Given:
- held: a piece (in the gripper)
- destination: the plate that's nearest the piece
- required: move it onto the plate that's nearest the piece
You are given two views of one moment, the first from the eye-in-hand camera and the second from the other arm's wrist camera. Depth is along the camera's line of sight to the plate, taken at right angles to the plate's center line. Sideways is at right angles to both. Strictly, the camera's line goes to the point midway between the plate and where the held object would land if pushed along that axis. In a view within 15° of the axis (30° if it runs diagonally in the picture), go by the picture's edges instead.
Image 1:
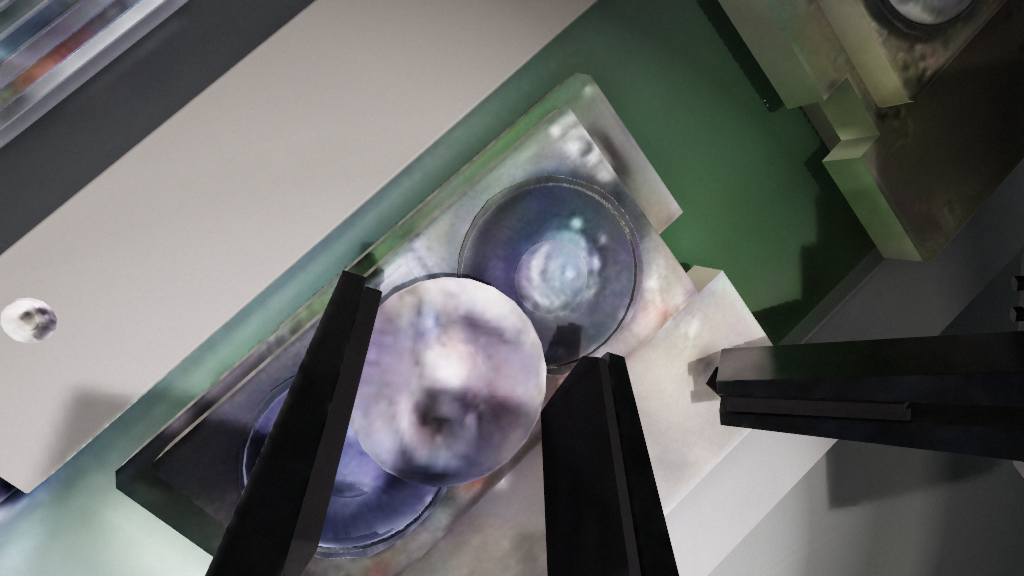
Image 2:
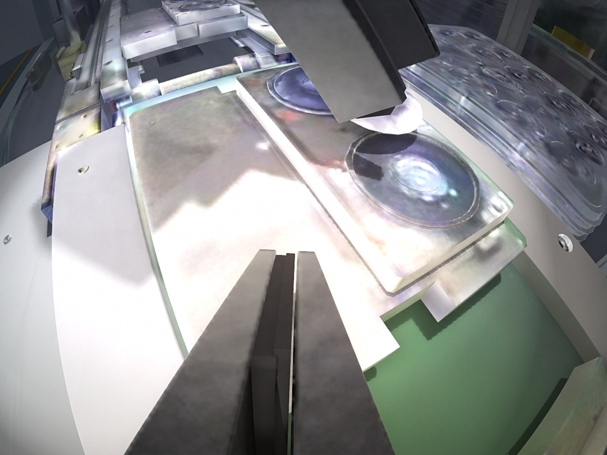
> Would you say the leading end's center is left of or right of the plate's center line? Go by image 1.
left
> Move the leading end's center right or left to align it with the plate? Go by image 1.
right
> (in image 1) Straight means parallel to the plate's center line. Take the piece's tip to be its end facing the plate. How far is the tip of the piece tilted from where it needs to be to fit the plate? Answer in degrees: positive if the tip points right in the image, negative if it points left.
-11°
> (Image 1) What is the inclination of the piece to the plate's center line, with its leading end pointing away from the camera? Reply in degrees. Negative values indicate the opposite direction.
9
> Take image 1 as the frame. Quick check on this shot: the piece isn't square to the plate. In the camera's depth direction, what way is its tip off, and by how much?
Away from the camera, 9°
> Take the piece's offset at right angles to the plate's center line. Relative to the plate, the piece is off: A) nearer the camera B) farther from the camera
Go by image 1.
A
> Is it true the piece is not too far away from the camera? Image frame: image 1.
Yes
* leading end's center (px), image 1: (452, 380)
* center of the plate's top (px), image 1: (457, 370)
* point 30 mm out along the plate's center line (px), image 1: (482, 421)
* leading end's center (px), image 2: (371, 92)
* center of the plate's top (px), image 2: (360, 121)
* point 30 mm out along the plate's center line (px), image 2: (372, 53)
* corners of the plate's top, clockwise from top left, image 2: (233, 75), (338, 56), (518, 203), (400, 279)
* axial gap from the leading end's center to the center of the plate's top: 12.7 mm
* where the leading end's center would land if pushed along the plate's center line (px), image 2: (365, 118)
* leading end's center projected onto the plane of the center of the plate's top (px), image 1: (445, 362)
